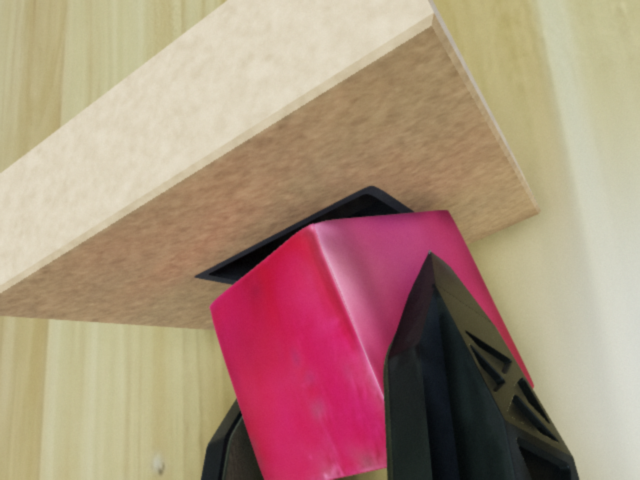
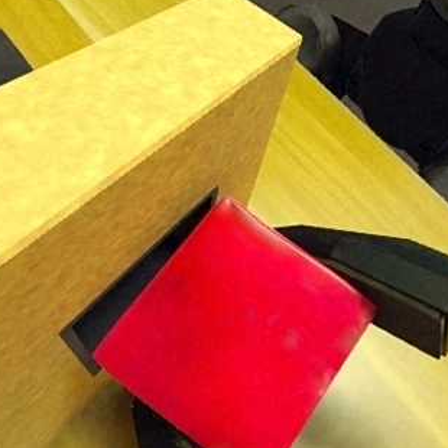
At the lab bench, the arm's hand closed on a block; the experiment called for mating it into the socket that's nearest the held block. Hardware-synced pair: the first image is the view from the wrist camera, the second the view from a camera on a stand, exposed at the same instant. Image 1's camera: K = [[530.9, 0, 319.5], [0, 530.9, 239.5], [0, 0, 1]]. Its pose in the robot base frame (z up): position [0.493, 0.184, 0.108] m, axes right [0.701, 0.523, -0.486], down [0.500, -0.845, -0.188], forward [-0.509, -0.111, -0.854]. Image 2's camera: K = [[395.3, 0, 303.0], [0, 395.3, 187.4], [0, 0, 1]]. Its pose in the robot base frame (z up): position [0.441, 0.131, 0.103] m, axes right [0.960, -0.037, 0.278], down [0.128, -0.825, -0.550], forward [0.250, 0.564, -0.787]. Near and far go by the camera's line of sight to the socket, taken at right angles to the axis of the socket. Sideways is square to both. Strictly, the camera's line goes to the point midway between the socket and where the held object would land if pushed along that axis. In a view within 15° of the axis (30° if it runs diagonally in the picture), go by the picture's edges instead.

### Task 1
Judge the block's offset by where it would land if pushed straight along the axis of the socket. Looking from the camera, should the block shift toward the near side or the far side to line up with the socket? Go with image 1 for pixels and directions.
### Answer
Far side

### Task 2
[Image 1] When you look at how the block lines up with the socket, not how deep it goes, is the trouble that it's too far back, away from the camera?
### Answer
No

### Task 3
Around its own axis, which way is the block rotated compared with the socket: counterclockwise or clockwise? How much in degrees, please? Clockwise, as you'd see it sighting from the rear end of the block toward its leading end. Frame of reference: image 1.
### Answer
Counterclockwise, 22°

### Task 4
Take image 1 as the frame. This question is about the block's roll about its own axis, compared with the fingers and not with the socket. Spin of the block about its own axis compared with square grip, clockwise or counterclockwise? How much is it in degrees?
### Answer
Counterclockwise, 7°

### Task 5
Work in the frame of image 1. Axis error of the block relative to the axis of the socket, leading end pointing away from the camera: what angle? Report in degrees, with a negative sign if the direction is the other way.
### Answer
-5

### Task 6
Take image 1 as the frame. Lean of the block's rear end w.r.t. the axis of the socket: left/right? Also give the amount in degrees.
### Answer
Right, 4°

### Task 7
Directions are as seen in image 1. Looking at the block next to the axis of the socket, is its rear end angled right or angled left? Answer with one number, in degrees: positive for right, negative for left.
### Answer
4
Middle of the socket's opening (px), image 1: [330, 253]
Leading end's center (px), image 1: [328, 256]
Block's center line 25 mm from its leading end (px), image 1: [373, 369]
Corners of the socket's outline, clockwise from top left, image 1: [207, 274], [368, 191], [434, 234], [304, 294]
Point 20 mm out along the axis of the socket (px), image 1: [356, 335]
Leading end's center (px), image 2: [177, 269]
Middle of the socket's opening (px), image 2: [154, 284]
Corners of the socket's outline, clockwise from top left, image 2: [70, 326], [214, 192], [201, 260], [99, 369]
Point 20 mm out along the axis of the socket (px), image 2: [216, 332]
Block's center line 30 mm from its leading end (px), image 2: [277, 346]
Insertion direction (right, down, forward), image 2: [-0.81, -0.57, 0.11]
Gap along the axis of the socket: 4 mm
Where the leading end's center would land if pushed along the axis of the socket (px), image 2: [164, 259]
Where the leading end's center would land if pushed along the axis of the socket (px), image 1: [322, 239]

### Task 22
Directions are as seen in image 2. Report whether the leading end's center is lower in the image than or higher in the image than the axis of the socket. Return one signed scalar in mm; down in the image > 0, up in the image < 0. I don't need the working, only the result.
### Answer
-6

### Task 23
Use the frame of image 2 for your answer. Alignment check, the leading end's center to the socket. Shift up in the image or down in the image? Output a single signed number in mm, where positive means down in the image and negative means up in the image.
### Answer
6
